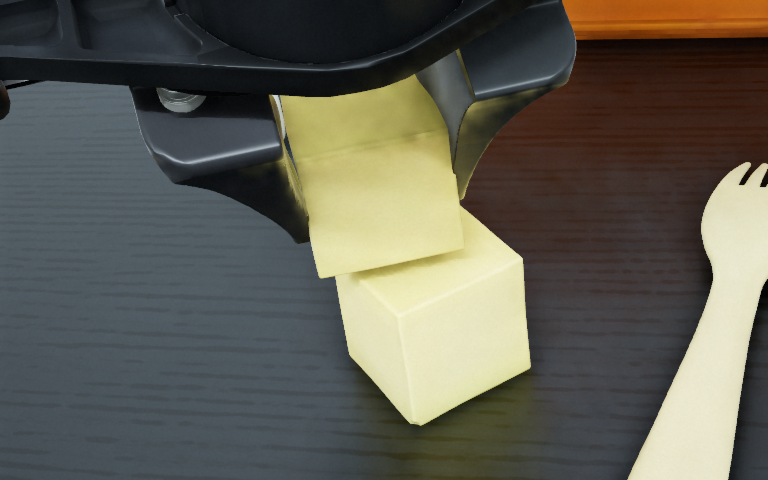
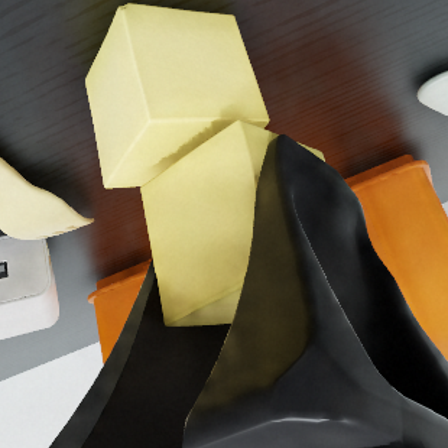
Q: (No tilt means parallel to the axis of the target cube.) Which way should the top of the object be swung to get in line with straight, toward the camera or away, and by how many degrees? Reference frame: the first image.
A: Away from the camera, 5°

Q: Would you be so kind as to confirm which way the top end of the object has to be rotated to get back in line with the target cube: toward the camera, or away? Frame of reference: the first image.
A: Away

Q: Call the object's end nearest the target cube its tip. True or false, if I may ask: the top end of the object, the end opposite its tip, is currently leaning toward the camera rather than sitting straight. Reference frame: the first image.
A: True

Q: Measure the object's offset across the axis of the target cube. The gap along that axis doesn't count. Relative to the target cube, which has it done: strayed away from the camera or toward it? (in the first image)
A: away

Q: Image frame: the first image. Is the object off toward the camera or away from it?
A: away

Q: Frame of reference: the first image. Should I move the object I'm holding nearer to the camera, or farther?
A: I should move it nearer.

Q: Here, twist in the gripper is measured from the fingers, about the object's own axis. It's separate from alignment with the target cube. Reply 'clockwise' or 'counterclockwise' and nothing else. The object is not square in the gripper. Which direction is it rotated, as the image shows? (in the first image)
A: clockwise

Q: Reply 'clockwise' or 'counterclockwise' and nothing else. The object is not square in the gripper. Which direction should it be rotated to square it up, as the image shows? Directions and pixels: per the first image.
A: counterclockwise

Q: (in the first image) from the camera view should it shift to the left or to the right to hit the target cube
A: to the right

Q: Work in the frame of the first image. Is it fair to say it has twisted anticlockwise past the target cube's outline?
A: No

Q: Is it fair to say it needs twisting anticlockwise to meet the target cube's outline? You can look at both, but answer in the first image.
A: Yes

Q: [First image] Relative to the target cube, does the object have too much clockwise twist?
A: Yes.
